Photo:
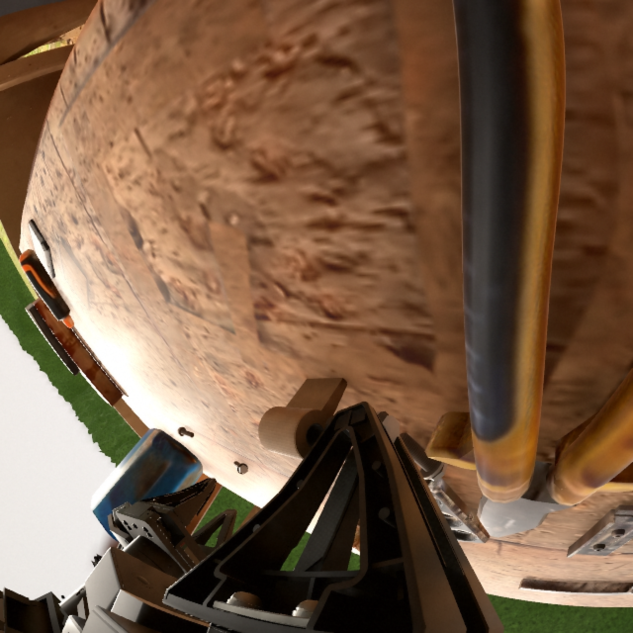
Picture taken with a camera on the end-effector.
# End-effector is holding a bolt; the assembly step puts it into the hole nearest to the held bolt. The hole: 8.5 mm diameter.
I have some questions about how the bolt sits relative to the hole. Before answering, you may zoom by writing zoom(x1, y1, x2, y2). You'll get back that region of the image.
zoom(290, 370, 410, 490)
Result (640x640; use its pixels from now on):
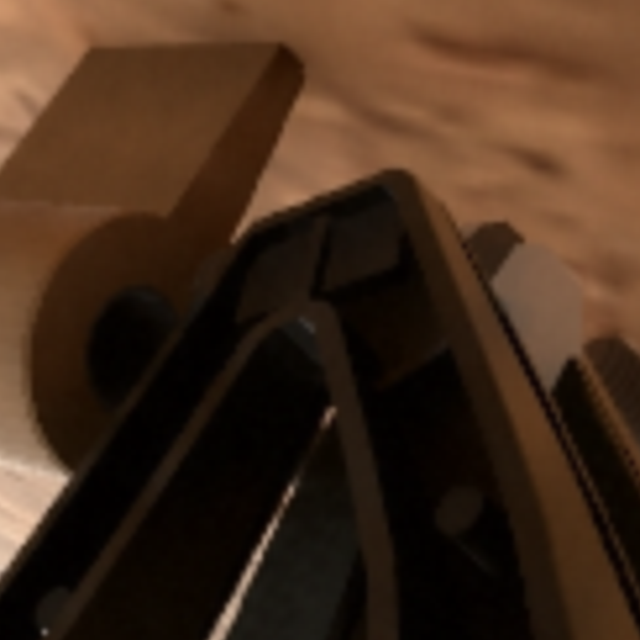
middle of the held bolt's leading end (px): (216, 295)
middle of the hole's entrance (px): (135, 352)
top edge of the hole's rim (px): (144, 290)
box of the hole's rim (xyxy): [89, 291, 179, 413]
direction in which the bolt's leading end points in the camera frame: [-0.76, 0.11, 0.64]
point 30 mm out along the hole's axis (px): (512, 399)
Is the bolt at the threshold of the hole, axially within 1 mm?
yes
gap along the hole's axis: 0.3 mm
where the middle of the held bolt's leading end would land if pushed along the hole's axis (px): (213, 295)
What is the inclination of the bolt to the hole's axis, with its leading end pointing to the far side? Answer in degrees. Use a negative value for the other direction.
-5
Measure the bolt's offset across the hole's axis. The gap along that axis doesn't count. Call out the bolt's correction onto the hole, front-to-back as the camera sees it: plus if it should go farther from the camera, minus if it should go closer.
-6.8 mm
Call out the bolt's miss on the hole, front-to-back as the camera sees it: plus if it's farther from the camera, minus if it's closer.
+6.8 mm
